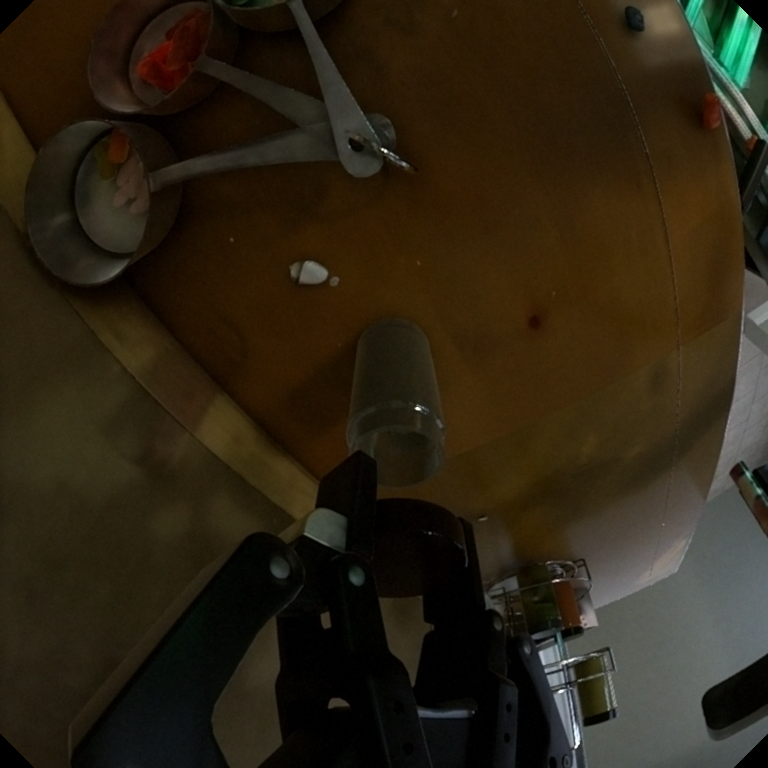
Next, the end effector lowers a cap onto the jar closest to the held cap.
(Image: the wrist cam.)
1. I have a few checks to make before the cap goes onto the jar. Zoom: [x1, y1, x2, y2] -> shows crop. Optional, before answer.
[300, 340, 530, 570]
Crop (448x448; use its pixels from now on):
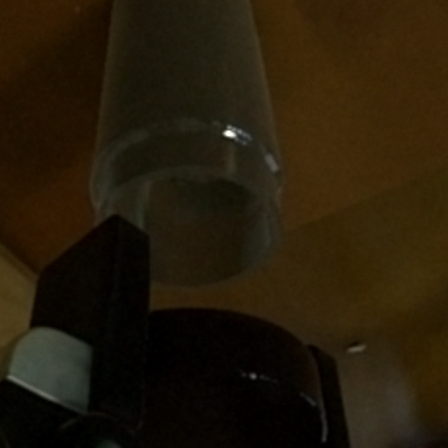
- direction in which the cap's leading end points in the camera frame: [0.01, -0.51, 0.86]
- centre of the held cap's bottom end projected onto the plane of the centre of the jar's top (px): (184, 235)
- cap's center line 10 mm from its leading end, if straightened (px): (189, 441)
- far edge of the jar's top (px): (189, 291)
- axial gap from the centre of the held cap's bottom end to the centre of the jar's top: 35.4 mm
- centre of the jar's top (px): (188, 235)
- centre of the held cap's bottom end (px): (188, 389)
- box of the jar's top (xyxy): [93, 165, 282, 291]
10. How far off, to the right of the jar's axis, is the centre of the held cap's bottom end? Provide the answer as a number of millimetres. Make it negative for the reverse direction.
-0.8
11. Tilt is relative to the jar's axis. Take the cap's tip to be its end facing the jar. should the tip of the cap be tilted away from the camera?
no
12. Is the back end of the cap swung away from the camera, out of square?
No
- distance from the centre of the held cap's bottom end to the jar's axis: 0.8 mm
